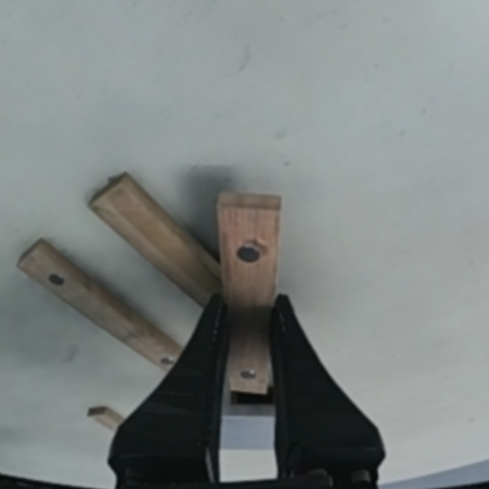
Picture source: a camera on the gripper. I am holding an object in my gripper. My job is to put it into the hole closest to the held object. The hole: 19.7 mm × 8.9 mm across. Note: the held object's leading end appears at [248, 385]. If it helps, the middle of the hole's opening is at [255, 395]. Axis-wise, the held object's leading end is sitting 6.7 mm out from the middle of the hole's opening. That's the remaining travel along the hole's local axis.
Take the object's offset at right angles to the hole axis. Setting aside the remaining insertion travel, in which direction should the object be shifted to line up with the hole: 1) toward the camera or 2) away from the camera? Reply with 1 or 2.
1

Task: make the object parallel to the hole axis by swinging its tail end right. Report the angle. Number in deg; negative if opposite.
0

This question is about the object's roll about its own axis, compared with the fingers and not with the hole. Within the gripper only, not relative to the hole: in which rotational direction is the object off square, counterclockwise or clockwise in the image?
Clockwise

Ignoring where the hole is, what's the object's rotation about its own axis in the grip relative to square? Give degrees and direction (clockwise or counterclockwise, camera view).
7° clockwise

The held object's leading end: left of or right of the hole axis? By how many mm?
Left, 3 mm

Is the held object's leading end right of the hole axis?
No

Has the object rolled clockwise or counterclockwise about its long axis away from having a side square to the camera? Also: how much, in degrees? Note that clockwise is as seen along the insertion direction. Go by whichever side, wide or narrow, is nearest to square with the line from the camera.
Clockwise, 7°

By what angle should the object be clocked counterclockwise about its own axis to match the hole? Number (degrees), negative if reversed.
7

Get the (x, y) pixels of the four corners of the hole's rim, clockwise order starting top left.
[235, 387], [274, 387], [275, 403], [235, 403]

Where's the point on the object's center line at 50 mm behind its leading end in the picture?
[248, 324]

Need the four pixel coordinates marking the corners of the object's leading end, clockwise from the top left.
[231, 377], [267, 381], [266, 394], [229, 390]

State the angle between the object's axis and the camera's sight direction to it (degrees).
28°

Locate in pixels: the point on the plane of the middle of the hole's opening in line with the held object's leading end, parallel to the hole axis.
[248, 391]

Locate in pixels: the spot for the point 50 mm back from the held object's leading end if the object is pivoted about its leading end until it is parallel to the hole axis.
[249, 325]
